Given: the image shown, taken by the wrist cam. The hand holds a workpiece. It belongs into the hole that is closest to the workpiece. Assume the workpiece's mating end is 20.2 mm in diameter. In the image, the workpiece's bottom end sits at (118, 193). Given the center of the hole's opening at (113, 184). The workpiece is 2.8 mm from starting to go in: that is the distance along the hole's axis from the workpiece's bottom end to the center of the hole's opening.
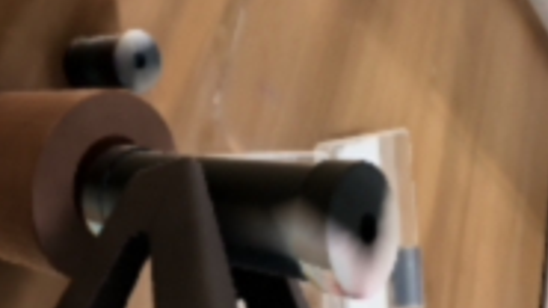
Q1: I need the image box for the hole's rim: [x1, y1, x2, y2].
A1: [72, 134, 149, 236]
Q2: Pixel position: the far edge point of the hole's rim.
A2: (149, 189)
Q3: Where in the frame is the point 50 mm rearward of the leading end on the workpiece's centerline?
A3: (304, 219)
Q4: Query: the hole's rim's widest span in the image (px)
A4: 102 px
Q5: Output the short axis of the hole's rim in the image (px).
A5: 75 px
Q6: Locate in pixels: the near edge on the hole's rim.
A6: (73, 178)
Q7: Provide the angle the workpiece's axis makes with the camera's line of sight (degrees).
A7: 38.7°
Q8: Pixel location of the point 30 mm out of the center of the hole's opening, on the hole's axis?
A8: (209, 197)
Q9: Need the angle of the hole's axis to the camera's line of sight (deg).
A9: 38.5°
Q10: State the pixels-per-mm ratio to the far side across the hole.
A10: 3.5
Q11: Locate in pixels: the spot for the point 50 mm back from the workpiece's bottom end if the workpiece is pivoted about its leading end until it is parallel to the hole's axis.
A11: (305, 220)
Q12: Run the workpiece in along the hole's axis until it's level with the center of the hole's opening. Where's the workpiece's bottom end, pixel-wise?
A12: (110, 192)
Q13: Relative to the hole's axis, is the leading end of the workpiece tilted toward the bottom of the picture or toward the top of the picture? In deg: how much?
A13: down, 0.2°
